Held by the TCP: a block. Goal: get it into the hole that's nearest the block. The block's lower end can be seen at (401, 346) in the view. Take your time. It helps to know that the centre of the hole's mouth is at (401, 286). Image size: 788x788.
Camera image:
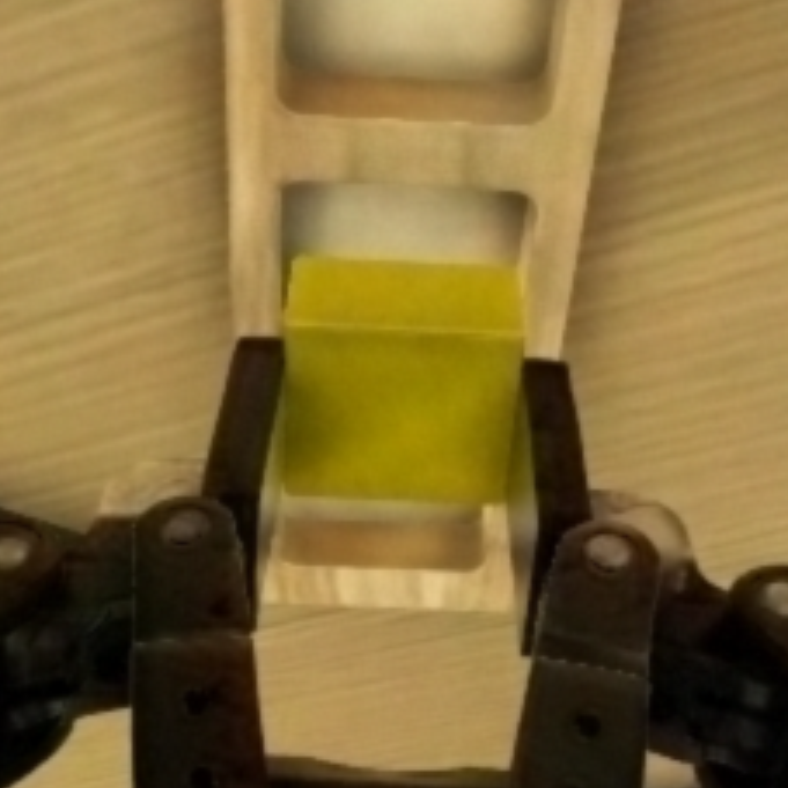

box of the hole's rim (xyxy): [274, 180, 540, 380]
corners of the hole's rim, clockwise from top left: (276, 180), (540, 193), (512, 380), (274, 370)
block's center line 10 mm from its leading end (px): (400, 389)
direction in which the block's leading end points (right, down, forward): [0.01, -0.57, 0.82]
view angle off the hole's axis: 41°
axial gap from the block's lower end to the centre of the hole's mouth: 19.5 mm
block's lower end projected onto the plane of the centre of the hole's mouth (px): (401, 260)
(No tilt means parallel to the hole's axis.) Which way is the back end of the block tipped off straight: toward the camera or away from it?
The back end is tipped toward the camera.
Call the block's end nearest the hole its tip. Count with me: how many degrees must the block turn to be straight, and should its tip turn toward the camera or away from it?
6 degrees, toward the camera.
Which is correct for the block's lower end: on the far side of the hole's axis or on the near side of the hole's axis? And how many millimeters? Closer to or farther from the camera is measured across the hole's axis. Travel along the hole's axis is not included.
5.2 mm to the near side
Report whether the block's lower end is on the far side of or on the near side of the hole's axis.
near side
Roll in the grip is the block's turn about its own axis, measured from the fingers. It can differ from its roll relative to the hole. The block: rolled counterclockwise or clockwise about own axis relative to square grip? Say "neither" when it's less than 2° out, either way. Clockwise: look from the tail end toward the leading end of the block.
neither
